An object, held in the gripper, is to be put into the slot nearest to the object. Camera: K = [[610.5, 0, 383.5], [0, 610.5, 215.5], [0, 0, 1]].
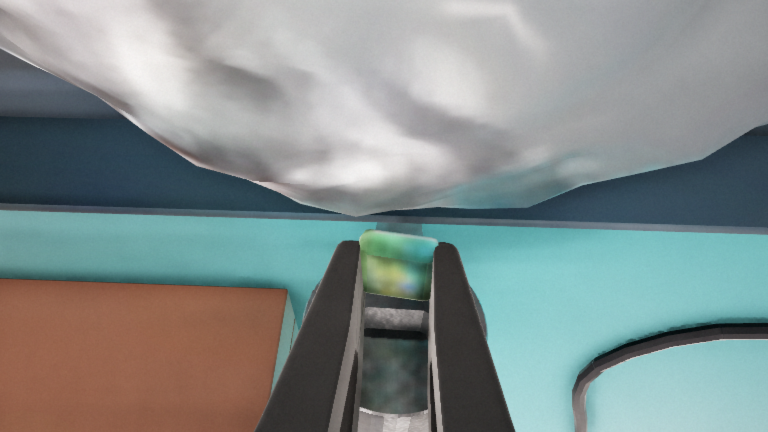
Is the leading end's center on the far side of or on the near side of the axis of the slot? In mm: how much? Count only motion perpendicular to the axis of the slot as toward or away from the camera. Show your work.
Leading end at [396, 289], slot at [395, 323]
Gap along the axis ≈ 13.4 mm
Pushed straight in, it lands at [392, 327]
Its miss has a component of 4.4 px to the near side
Scale that way ≈ 5.02 px/mm
Offset = 4.4 / 5.02 = 0.9 mm
So: 0.9 mm to the near side
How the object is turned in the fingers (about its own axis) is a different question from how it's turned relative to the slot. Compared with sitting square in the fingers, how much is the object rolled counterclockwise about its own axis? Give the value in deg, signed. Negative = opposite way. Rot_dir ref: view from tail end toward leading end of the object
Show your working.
Across its leading end, its midline runs from [359, 284] to [433, 294]
Square in the fingers, that would run from [359, 287] to [433, 291]
So it's rolled about 6° clockwise
So: -6
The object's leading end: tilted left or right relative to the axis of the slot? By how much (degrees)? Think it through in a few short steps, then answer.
Leading end at [396, 289]
10 mm back along its center line: [398, 255]
If it were straight, that would be at [400, 255]
The difference has a component of 1.4 px left
At about 6.74 px/mm, that's 1.4 / 6.74 = 0.2 mm
Its tail end leans asin(0.2 / 10) = 1° that way, so its leading end points right
So: 1° right
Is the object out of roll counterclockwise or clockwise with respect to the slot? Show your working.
Across its leading end, its midline runs from [359, 284] to [433, 294]
Matched to the slot, that would run from [359, 287] to [433, 291]
So it's rolled about 6° clockwise
So: clockwise
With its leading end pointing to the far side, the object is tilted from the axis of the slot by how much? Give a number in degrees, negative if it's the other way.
0
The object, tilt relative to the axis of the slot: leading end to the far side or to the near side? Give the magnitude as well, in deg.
0°
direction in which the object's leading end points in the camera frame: [-0.02, 0.60, 0.80]
